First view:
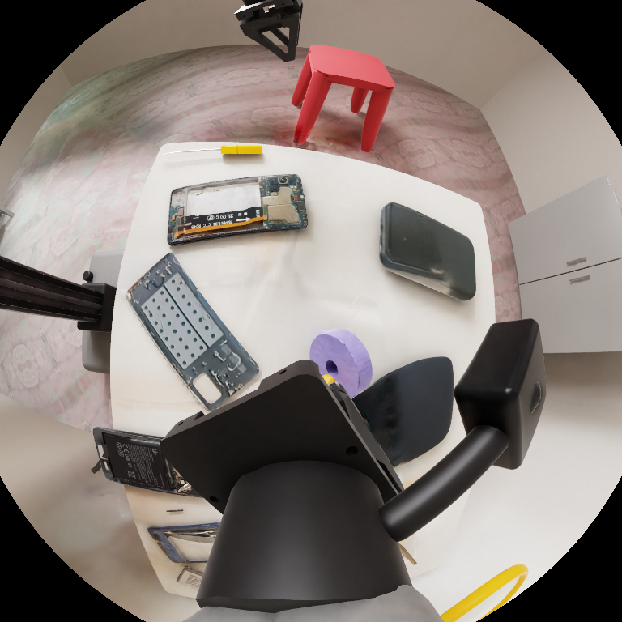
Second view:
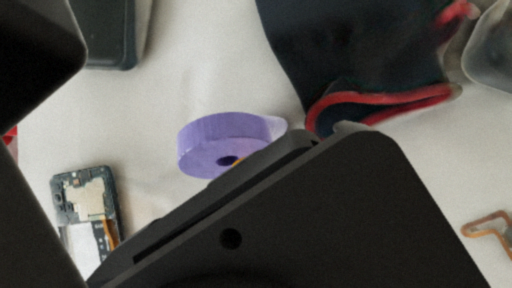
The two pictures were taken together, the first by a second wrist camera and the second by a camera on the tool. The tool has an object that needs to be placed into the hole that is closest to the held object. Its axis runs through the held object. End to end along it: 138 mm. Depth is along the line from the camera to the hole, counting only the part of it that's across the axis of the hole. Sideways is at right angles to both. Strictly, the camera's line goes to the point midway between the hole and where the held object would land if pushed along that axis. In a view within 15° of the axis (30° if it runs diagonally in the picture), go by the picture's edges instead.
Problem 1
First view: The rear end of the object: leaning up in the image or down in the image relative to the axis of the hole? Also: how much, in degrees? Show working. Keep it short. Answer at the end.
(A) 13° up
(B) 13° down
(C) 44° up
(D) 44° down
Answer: Leading end at (332, 379)
50 mm back along its center line: (280, 421)
If it were straight, that would be at (275, 406)
The difference has a component of 16.2 px down in the image
At about 1.48 px/mm, that's 16.2 / 1.48 = 10.9 mm
Its rear end leans asin(10.9 / 50) = 13° that way, so its leading end points up in the image
Answer: B
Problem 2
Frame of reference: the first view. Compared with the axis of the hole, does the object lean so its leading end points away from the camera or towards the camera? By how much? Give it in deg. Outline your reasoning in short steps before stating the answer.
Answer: If it were straight, the object would be seen about 55° from end-on
It's seen about 66° from end-on
Its rear end leans 66 - 55 = 11° away from the camera, so its leading end points towards the camera
Answer: towards, 11°
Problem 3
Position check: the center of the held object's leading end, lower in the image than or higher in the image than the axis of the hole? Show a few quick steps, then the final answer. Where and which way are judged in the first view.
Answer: Leading end at (332, 379), hole at (331, 368)
Gap along the axis ≈ 3.0 mm
Pushed straight in, it lands at (334, 377)
Its miss has a component of 9.7 px down in the image
Scale that way ≈ 1.3 px/mm
Offset = 9.7 / 1.3 = 7.5 mm
Answer: lower
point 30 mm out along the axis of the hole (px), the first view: (299, 383)
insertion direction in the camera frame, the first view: [0.78, -0.21, 0.59]
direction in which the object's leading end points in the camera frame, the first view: [0.73, -0.47, 0.50]
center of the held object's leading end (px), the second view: (240, 161)
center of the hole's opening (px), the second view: (227, 161)
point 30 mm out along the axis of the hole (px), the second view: (235, 213)
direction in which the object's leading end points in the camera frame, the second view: [-0.44, -0.80, 0.41]
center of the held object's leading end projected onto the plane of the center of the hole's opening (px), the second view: (239, 156)
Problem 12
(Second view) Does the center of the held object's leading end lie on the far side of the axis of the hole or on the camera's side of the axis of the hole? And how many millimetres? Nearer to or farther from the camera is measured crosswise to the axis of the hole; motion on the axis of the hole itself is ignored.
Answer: camera's side, 3.5 mm
